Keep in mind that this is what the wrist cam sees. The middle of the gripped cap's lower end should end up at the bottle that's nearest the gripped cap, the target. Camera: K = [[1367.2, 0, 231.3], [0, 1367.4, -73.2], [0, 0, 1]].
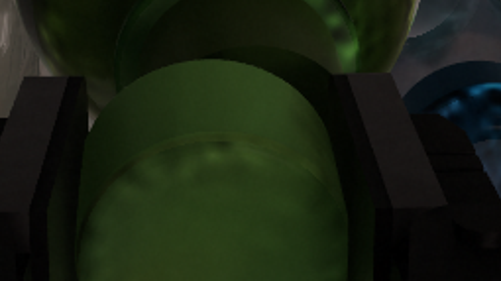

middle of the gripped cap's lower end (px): (207, 173)
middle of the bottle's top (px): (249, 143)
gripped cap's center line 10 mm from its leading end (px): (211, 221)
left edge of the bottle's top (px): (140, 158)
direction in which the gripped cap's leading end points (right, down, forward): [-0.06, -0.34, 0.94]
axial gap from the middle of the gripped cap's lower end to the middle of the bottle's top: 6 mm
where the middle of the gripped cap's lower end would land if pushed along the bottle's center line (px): (204, 146)
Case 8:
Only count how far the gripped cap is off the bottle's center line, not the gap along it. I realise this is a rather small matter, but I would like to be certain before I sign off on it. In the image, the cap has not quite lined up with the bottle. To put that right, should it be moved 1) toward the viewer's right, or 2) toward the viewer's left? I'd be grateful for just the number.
1
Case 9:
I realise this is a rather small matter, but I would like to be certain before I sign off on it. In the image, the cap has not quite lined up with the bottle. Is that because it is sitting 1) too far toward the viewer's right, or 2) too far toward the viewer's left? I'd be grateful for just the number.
2
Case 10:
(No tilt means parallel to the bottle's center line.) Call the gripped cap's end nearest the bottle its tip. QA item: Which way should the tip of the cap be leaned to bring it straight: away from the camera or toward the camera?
The tip should be leaned 4° toward the camera.
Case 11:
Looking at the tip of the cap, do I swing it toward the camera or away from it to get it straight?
Toward
